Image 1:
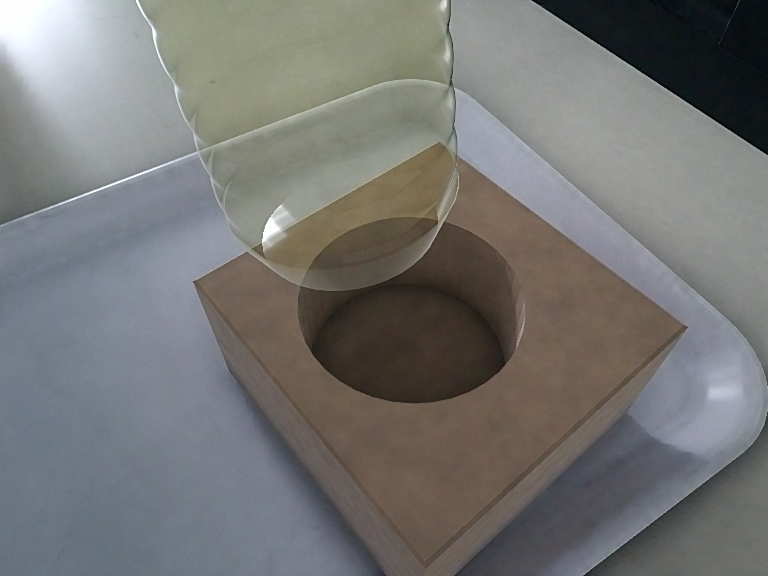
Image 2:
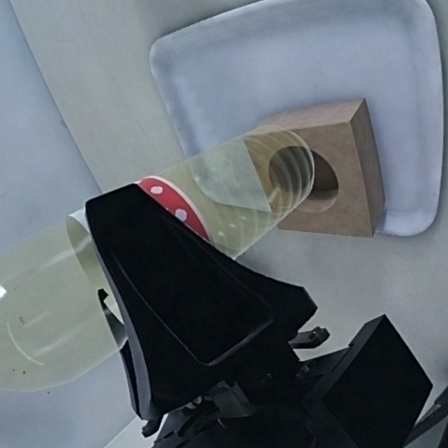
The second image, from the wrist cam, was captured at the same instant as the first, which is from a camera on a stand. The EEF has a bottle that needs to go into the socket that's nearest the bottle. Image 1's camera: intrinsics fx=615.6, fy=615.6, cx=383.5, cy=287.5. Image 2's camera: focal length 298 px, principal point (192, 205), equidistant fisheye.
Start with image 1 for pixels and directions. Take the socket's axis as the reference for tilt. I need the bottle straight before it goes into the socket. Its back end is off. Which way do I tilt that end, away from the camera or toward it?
Toward the camera.

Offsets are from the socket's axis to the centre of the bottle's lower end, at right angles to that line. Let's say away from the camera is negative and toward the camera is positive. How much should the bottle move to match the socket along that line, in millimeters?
+16 mm

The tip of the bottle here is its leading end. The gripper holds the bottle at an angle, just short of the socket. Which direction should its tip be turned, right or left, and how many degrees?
Left, 7 degrees

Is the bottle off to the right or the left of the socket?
It's off to the left.

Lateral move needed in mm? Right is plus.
15 mm

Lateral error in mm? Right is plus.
-15 mm
